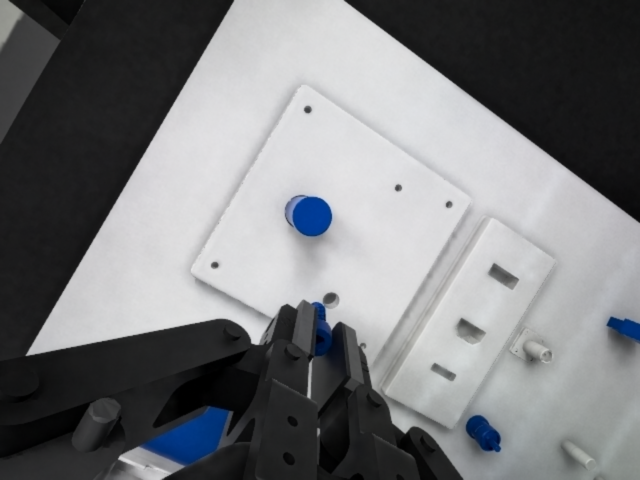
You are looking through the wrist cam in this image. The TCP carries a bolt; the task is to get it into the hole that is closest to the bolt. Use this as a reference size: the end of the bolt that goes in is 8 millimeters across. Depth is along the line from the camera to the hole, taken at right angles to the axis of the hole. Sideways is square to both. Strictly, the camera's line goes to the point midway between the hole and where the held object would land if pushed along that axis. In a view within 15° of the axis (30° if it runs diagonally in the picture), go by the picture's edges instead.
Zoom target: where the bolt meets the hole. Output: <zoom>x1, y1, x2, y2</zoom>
<zoom>270, 260, 370, 360</zoom>
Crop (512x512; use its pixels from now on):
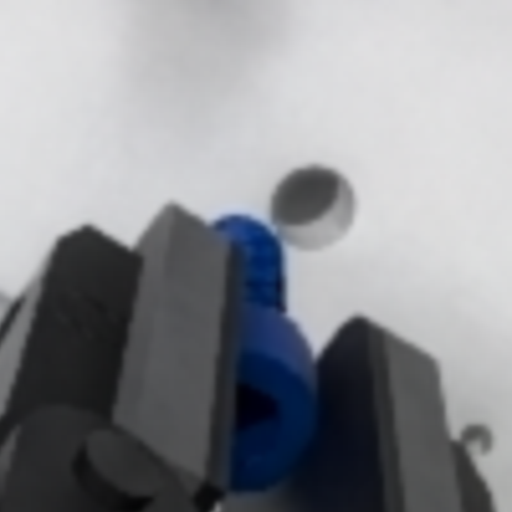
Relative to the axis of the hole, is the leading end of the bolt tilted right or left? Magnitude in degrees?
12 deg right
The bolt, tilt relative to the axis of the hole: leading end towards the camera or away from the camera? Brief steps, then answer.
Leading end at (239,255)
20 mm back along its center line: (236,368)
If it were straight, that would be at (274,330)
The difference has a component of 15.7 px away from the camera
At about 11.91 px/mm, that's 15.7 / 11.91 = 1.3 mm
Its back end leans asin(1.3 / 20) = 4° that way, so its leading end points towards the camera
Answer: Towards
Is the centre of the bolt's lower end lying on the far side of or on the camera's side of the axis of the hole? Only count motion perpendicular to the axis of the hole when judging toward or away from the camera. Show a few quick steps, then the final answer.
Leading end at (239,255), hole at (313,209)
Gap along the axis ≈ 24.9 mm
Pushed straight in, it lands at (204,182)
Its miss has a component of 77.7 px towards the camera
Scale that way ≈ 9.29 px/mm
Offset = 77.7 / 9.29 = 8.4 mm
Answer: Camera's side
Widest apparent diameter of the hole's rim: 86 px
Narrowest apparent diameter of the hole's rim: 81 px
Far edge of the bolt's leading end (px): (260,291)
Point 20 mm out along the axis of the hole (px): (352,268)
